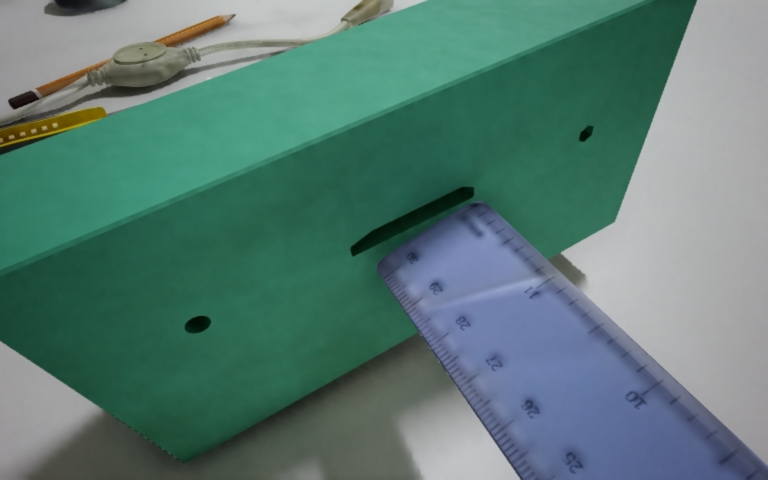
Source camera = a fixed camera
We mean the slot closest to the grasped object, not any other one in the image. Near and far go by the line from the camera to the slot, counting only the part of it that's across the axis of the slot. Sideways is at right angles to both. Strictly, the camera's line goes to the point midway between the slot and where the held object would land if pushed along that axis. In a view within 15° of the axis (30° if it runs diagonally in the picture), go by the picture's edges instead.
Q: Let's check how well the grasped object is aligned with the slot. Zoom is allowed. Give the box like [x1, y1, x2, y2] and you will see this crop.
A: [310, 60, 660, 410]
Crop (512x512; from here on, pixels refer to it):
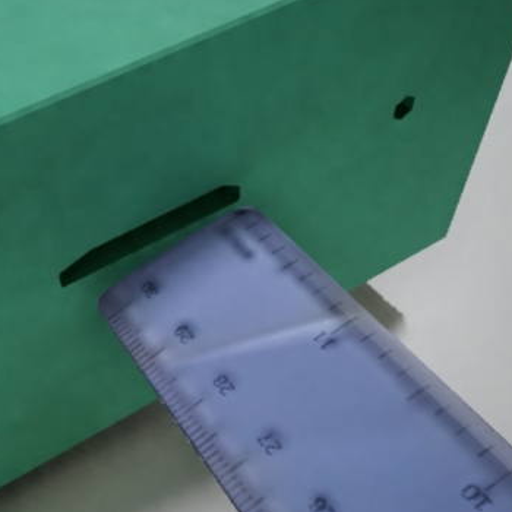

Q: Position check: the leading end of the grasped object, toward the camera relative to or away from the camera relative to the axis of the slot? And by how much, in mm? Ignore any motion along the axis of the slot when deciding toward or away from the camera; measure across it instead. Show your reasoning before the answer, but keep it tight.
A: Leading end at (168, 249), slot at (152, 231)
Gap along the axis ≈ 2.2 mm
Pushed straight in, it lands at (161, 241)
Its miss has a component of 13.1 px away from the camera
Scale that way ≈ 3.72 px/mm
Offset = 13.1 / 3.72 = 3.5 mm
Final answer: Away, 3.5 mm

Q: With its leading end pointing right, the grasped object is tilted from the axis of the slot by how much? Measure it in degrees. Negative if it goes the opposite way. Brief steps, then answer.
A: Leading end at (168, 249)
30 mm back along its center line: (283, 382)
If it were straight, that would be at (285, 383)
The difference has a component of 1.2 px left
At about 7.38 px/mm, that's 1.2 / 7.38 = 0.2 mm
Its rear end leans asin(0.2 / 30) = 0° that way
Final answer: 0

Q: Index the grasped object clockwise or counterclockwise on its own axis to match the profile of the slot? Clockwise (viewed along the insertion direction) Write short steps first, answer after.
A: Across its leading end, its midline runs from (92, 298) to (241, 201)
Matched to the slot, that would run from (88, 288) to (243, 212)
So it's rolled about 11° counterclockwise
Final answer: Clockwise
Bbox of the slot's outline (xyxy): [61, 185, 239, 285]
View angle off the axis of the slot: 52 degrees
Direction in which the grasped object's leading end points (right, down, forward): [-0.47, -0.62, 0.64]
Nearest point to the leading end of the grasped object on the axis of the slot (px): (159, 239)
